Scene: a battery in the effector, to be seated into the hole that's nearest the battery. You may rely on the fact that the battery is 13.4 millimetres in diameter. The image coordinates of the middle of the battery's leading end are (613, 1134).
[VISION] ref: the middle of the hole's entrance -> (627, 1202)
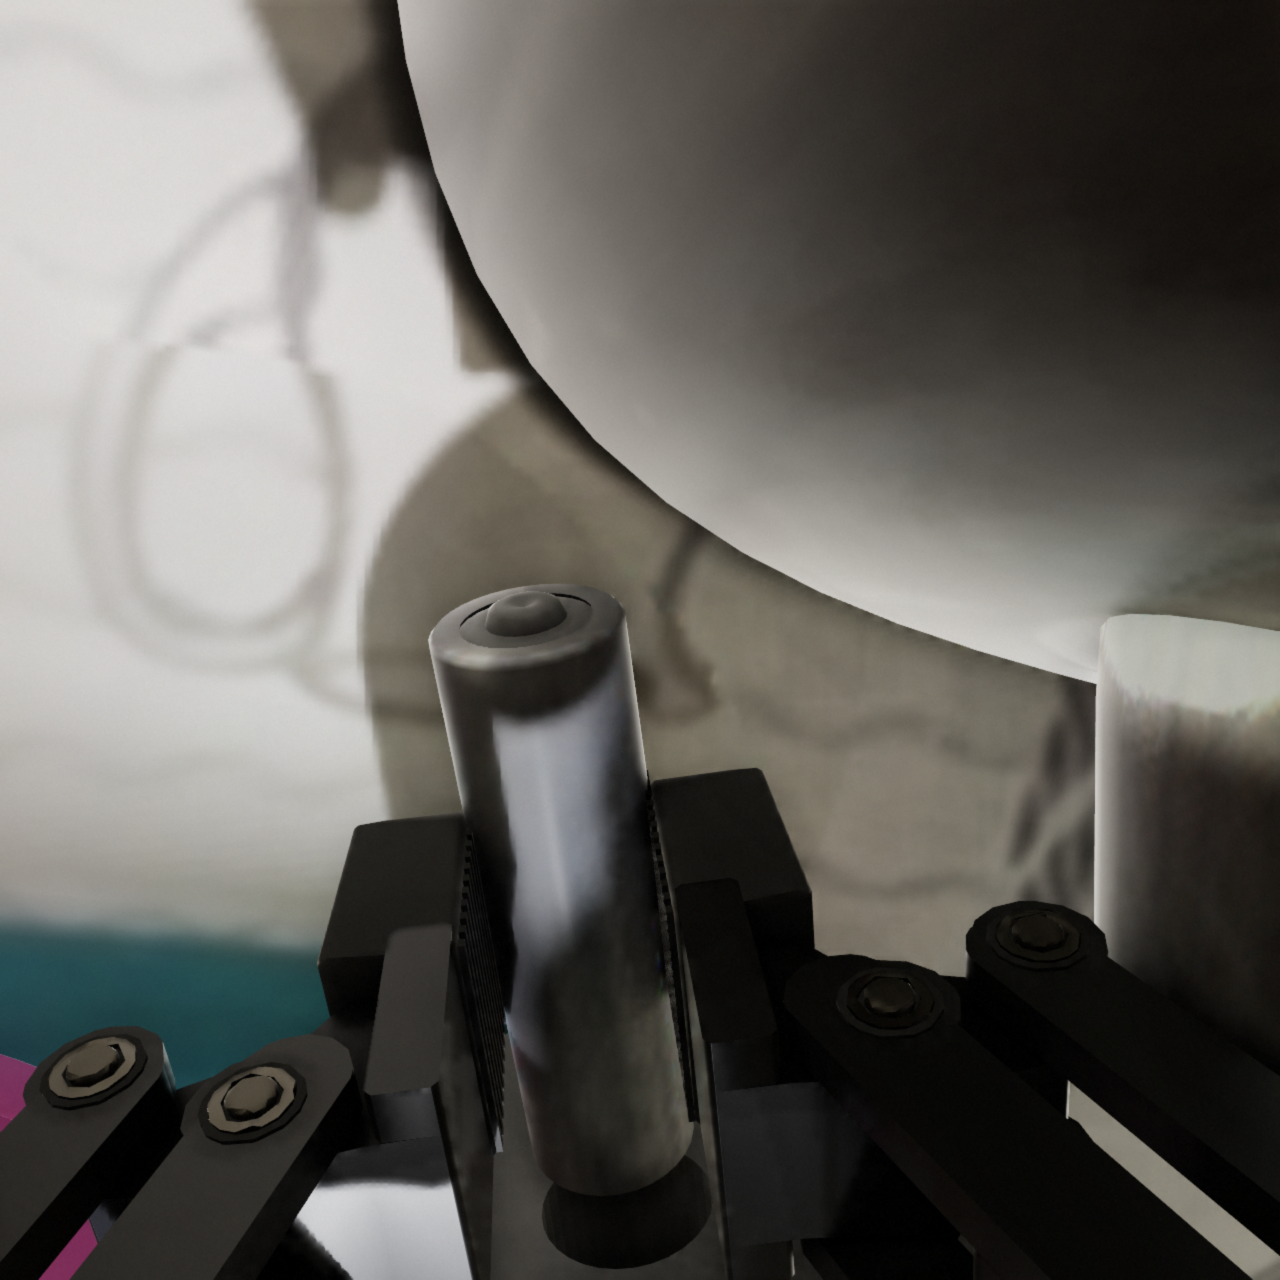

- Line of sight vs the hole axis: 49°
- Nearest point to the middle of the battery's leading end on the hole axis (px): (617, 1134)
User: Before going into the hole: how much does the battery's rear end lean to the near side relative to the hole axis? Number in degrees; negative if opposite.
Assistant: 6
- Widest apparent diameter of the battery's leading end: 164 px
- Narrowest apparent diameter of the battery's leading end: 121 px
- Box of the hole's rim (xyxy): [542, 1144, 713, 1269]
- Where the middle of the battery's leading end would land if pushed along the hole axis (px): (623, 1203)
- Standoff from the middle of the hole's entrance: 7 mm
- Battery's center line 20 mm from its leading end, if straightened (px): (583, 921)
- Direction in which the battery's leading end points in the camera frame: [0.12, 0.91, 0.41]
